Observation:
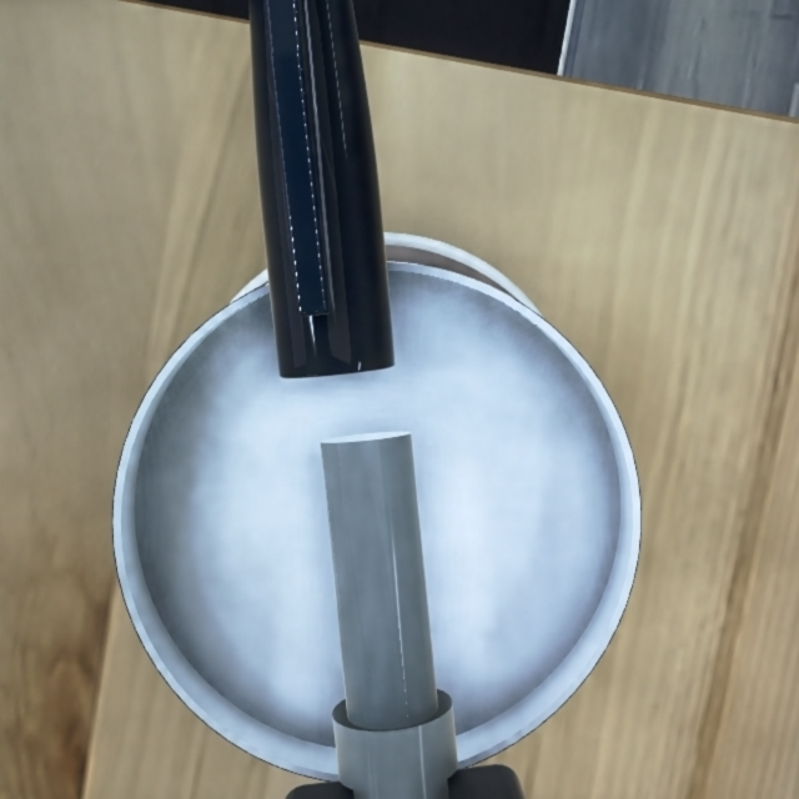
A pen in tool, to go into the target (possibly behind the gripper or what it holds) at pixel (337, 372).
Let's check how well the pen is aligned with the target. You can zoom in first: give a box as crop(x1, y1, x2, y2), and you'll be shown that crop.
crop(190, 230, 680, 720)
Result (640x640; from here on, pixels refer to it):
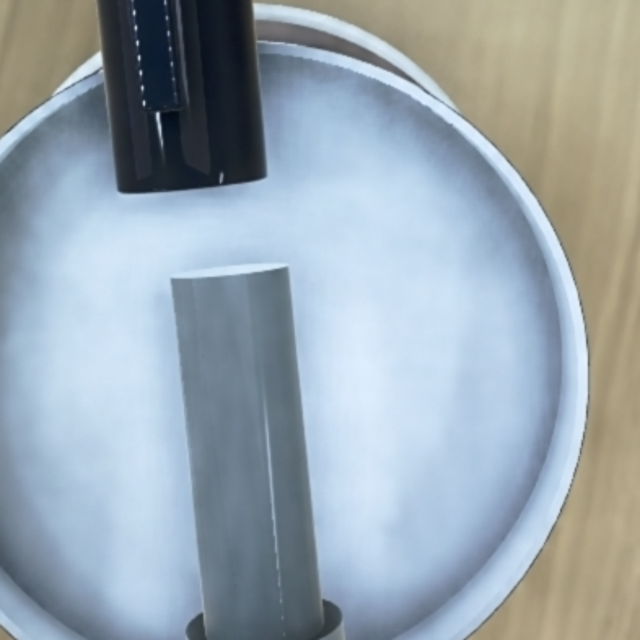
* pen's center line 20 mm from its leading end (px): (255, 535)
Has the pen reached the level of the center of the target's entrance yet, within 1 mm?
no
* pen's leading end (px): (229, 270)
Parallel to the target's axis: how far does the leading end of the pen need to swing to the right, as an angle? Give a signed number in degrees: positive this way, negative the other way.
0
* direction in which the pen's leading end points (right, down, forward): [-0.10, -0.99, -0.04]
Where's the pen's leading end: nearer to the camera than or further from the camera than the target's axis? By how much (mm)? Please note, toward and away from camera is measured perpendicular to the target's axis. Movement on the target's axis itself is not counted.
Hard to tell from this view: probably between 20.0 mm nearer and 6.0 mm nearer. A closer look or another angle would help.
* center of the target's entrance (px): (193, 186)
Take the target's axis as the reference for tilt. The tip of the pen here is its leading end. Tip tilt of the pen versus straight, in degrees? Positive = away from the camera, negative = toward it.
+2°
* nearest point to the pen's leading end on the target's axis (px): (200, 260)
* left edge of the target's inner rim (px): (129, 192)
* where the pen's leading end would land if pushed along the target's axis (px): (221, 188)
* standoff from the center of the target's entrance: 6.1 mm
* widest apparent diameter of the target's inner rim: 126 px
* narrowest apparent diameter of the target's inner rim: 5 px
